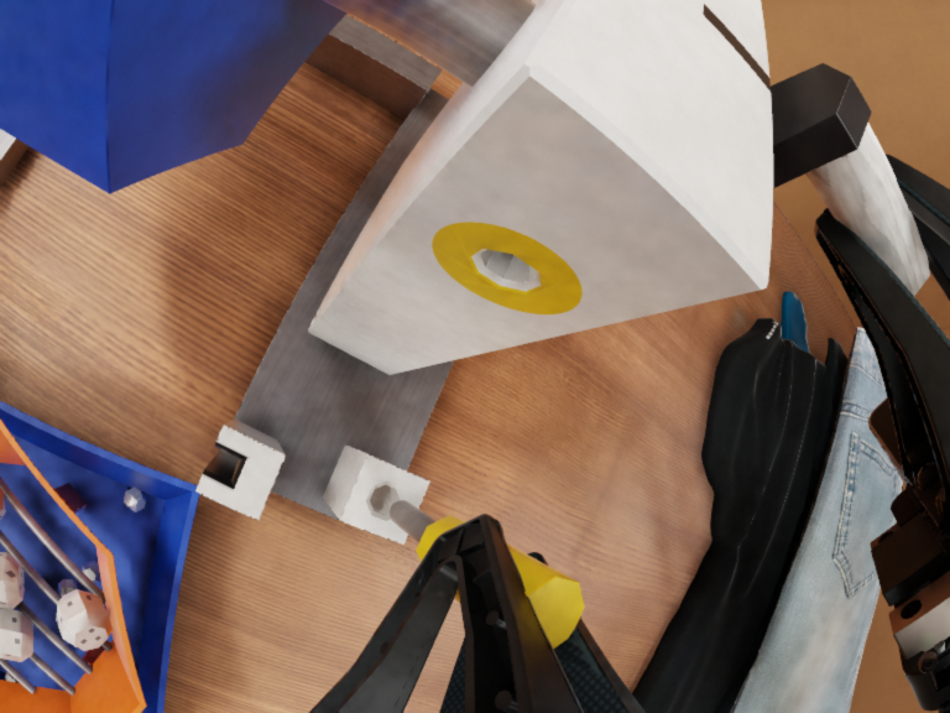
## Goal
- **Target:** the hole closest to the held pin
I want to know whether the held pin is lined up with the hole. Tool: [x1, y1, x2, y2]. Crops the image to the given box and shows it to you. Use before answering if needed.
[320, 440, 450, 570]
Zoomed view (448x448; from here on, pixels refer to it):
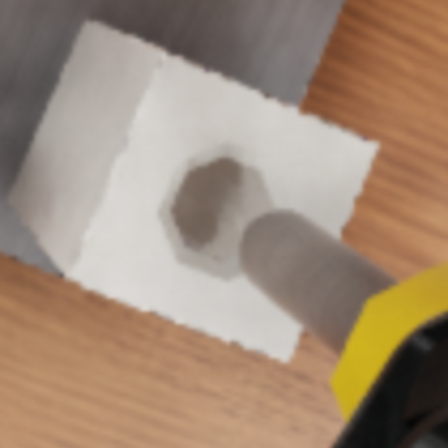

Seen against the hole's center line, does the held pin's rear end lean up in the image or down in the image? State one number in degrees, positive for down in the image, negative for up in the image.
5

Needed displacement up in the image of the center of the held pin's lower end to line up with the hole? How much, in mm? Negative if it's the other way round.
1.3

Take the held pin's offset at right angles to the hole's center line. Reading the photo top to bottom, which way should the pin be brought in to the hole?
Toward the top

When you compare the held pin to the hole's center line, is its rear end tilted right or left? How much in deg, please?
4° right

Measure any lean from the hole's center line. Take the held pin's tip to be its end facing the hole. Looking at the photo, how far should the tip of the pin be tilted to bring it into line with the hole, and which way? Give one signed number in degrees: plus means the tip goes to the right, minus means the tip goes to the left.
4°

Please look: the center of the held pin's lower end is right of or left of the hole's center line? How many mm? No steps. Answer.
1.5 mm right

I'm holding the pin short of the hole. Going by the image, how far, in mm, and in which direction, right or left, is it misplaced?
1.5 mm, right
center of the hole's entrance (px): (227, 212)
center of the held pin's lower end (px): (261, 236)
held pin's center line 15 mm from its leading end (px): (324, 285)
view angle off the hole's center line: 19°
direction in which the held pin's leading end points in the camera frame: [-0.50, 0.01, 0.87]
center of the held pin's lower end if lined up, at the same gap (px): (245, 224)
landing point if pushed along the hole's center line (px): (242, 224)
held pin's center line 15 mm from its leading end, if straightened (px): (313, 271)
